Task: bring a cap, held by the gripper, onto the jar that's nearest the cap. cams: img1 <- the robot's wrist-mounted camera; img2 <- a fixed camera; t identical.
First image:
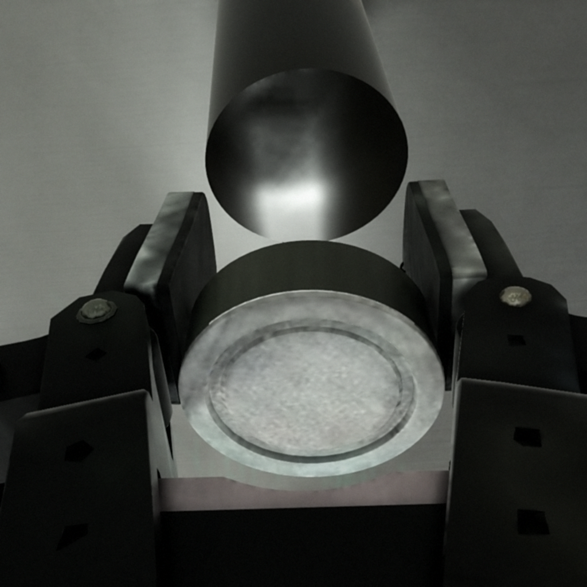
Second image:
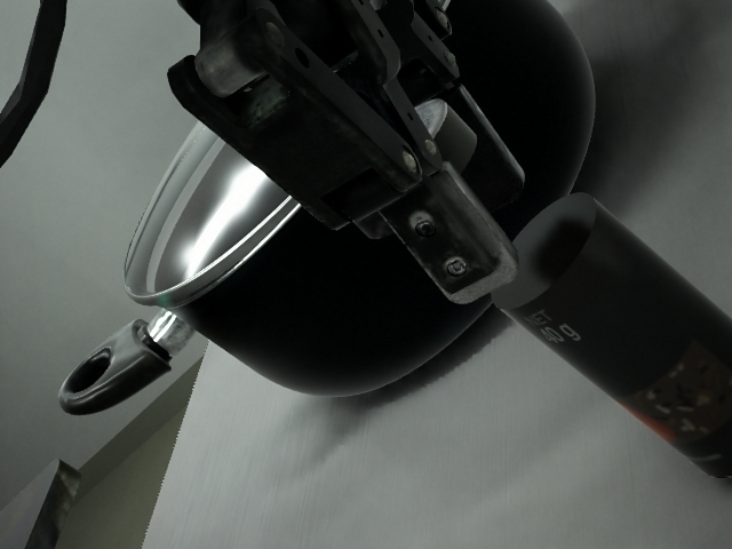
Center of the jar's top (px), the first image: (307, 165)
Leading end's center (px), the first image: (310, 340)
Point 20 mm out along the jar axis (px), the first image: (314, 229)
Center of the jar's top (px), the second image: (541, 250)
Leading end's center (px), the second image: (420, 184)
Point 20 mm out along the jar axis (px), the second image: (490, 207)
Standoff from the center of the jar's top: 37.6 mm
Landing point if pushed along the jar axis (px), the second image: (517, 264)
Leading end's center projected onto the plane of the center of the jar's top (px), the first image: (297, 204)
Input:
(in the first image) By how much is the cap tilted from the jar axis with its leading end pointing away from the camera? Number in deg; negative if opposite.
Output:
6
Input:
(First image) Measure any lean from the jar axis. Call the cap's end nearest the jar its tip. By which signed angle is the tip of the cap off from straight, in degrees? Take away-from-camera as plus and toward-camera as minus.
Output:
+6°
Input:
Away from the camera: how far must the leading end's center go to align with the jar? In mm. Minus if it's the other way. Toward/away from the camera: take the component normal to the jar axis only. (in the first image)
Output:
-9.3
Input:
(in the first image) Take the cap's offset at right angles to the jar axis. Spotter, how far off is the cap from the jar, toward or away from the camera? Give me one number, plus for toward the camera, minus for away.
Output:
-9.3 mm
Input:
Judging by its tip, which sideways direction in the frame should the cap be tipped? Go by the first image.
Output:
Left
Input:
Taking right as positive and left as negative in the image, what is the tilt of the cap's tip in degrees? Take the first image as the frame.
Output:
3°
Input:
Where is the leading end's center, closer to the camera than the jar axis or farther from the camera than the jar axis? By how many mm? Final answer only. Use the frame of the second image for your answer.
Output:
Farther, 6.2 mm
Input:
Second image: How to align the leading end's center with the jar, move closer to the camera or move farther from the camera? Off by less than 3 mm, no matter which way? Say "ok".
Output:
Closer
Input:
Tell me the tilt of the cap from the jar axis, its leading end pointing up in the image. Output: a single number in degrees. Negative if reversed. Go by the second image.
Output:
-6
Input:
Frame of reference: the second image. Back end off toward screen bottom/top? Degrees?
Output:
Toward screen top, 6°
